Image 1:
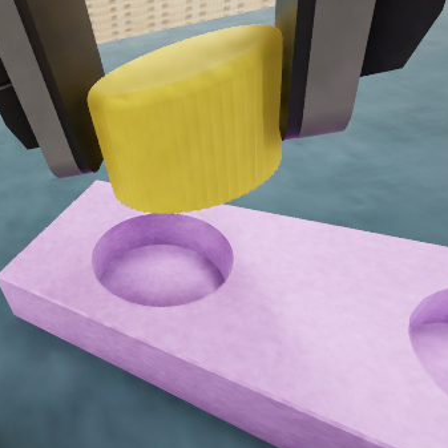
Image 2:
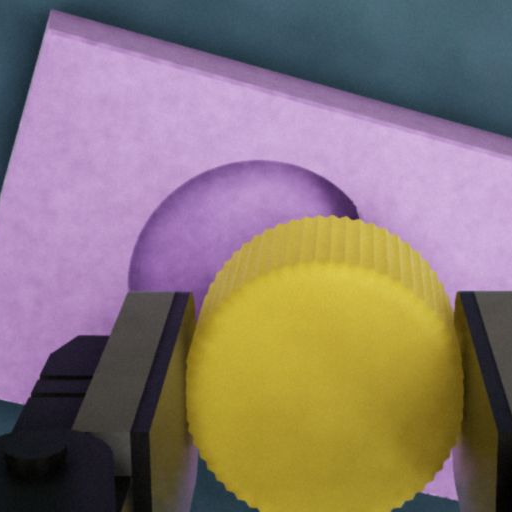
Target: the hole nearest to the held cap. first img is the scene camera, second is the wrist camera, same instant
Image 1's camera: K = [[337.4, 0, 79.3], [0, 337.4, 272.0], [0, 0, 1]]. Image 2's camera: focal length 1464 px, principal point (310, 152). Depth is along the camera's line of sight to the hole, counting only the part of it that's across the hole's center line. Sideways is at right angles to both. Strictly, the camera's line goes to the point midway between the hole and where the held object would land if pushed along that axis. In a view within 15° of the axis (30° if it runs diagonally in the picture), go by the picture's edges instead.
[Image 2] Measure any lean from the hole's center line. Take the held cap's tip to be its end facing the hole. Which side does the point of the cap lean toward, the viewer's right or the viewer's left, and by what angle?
The viewer's right, 9°
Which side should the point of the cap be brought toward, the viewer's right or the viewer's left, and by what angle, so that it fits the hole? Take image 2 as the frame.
The viewer's left, 9°
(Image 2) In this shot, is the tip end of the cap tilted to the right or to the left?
It's tilted to the right.
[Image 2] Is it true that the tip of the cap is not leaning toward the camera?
Yes
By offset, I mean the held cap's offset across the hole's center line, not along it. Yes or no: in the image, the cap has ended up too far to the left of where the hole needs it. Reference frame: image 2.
No
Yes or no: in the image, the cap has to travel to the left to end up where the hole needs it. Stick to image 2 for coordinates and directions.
Yes
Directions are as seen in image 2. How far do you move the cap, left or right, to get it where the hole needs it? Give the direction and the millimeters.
6 mm left
